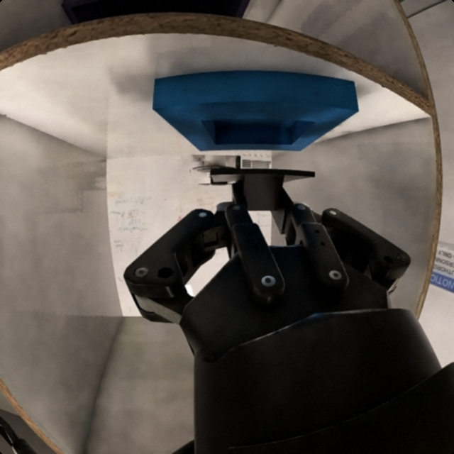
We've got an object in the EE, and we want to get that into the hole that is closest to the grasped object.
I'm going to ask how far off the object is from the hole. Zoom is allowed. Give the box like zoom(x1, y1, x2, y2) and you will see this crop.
zoom(160, 40, 380, 260)
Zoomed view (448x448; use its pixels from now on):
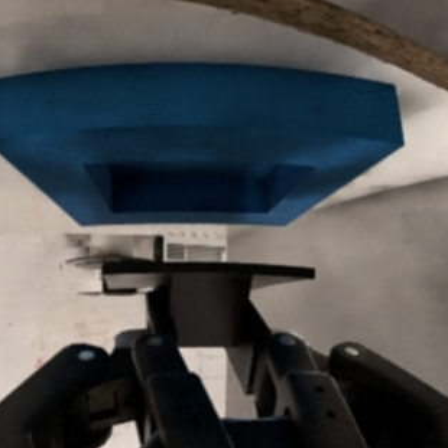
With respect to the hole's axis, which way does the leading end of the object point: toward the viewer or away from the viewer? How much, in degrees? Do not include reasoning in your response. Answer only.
1 degree away
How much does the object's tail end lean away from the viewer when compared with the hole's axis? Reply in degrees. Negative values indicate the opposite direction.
-1
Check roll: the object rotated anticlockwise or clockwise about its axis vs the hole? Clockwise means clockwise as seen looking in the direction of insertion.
clockwise
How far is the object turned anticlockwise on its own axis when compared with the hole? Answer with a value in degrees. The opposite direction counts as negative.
-6
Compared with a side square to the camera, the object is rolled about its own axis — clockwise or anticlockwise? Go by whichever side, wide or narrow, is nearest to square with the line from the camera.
clockwise
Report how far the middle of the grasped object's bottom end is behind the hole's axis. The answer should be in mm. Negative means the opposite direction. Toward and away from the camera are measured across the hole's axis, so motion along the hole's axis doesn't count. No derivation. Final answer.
+9
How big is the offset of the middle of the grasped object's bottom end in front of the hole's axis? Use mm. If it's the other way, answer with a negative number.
-9
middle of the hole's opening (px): [194, 191]
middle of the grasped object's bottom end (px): [195, 271]
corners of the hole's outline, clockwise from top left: [81, 164], [316, 166], [267, 213], [112, 213]
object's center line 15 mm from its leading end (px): [195, 311]
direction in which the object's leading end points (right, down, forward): [-0.01, -0.99, -0.14]
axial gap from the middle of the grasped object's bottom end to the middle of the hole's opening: 28 mm
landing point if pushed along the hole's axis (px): [193, 197]
